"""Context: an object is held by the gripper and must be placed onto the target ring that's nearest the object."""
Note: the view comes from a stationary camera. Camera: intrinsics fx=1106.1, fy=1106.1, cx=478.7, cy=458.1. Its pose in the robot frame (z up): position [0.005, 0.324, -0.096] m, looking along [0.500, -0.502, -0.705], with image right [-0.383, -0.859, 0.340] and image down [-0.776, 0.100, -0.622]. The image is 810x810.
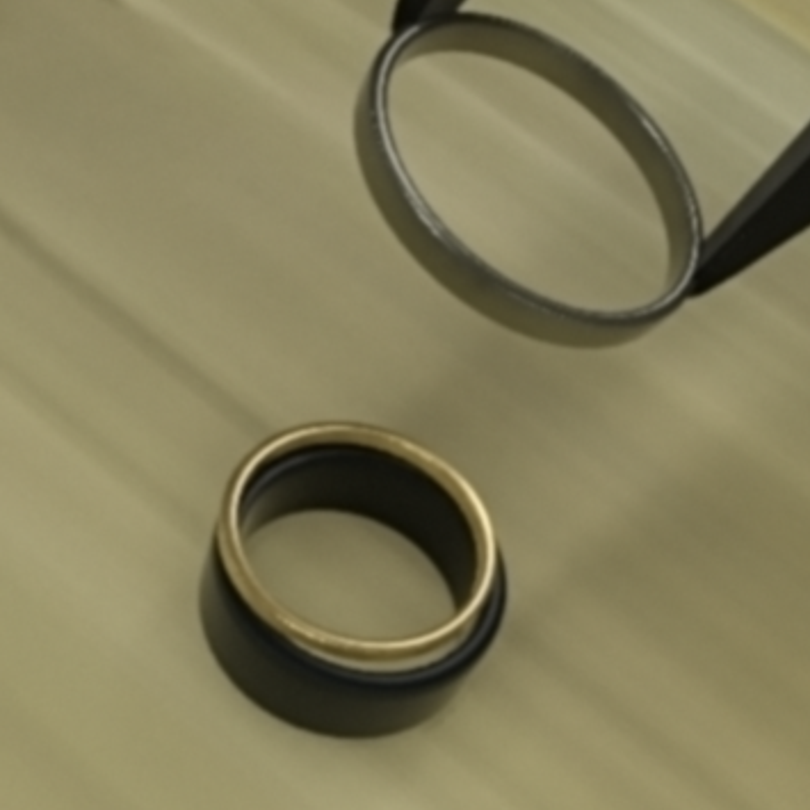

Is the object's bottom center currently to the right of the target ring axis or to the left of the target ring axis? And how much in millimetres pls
0.3 mm right

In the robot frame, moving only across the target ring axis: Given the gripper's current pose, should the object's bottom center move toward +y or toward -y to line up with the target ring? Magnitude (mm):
0.4 mm +y

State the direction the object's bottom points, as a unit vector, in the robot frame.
[0.21, 0.08, -0.97]

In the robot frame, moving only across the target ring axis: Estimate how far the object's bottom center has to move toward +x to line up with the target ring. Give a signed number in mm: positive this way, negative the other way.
0.0

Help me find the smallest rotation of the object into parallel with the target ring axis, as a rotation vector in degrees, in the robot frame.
[-5, 12, 0]

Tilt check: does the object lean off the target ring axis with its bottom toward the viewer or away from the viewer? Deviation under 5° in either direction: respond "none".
Away
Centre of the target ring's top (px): (365,526)
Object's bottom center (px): (526,188)
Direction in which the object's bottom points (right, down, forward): [-0.48, 0.45, 0.75]
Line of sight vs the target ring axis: 39°
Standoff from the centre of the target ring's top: 32.0 mm
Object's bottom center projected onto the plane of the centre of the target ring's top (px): (369,525)
